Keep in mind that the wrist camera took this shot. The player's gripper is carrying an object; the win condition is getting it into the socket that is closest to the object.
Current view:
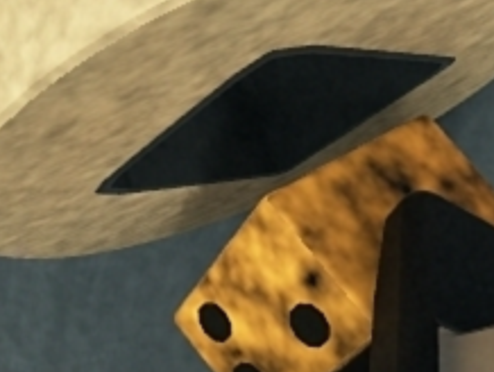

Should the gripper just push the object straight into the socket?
No. Swing the object's tail end 15.9° to the left, pivoting on its leading end. Roll it 10.7° clockwise, as seen from its tail end. Shift the object 2.3 mm to the right and 1.5 mm away from the viewer. Then slide it straight in.
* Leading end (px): (300, 212)
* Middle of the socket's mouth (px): (280, 124)
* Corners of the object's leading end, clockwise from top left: (262, 193), (427, 108), (324, 224), (168, 318)
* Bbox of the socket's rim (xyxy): [98, 50, 447, 192]
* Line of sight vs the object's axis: 79.6°
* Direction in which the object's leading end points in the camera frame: [-0.64, -0.74, 0.21]
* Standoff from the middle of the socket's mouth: 12.1 mm
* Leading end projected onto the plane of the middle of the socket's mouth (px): (263, 128)
